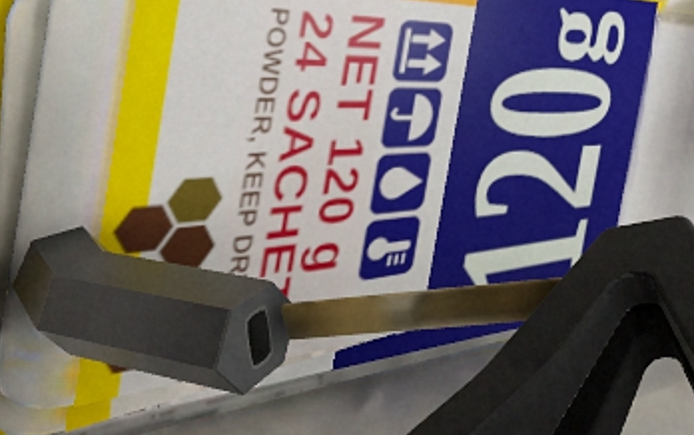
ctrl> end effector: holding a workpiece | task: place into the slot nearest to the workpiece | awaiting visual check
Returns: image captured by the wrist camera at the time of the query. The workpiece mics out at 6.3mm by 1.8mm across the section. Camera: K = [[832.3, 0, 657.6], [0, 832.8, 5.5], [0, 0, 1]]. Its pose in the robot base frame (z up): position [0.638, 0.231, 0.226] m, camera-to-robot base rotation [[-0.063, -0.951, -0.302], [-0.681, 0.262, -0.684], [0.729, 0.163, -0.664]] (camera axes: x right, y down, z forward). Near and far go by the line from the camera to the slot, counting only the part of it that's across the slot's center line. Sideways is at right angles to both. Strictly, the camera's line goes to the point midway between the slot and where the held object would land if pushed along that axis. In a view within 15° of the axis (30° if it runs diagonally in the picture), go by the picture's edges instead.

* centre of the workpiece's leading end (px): (288, 321)
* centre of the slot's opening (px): (259, 337)
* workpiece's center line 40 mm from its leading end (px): (505, 302)
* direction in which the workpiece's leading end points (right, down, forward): [-0.96, 0.16, 0.24]
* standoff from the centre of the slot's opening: 2 mm
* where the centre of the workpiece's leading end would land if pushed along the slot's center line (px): (277, 319)

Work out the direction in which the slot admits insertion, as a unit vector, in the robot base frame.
[0.00, 0.42, -0.91]

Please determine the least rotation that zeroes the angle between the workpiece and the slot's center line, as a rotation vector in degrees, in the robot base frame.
[-8, -9, -4]

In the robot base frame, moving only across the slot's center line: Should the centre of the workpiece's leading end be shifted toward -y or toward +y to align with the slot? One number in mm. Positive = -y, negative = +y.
-4

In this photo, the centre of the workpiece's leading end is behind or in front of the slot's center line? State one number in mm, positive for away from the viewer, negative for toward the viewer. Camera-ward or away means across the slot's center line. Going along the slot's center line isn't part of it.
+3

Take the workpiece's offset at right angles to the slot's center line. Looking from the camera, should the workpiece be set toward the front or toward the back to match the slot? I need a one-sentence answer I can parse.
It should be set toward the front.

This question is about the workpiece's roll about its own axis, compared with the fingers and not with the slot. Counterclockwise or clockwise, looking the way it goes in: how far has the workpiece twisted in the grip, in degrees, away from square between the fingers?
clockwise, 16.4 degrees

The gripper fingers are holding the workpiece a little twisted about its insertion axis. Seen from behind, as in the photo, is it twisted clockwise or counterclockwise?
Clockwise

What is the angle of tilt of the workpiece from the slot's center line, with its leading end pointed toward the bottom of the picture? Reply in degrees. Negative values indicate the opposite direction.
+12.4

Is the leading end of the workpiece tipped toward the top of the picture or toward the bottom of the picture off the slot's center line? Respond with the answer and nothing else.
down

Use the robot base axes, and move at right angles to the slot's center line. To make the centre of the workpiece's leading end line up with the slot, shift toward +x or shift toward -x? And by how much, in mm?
0 mm
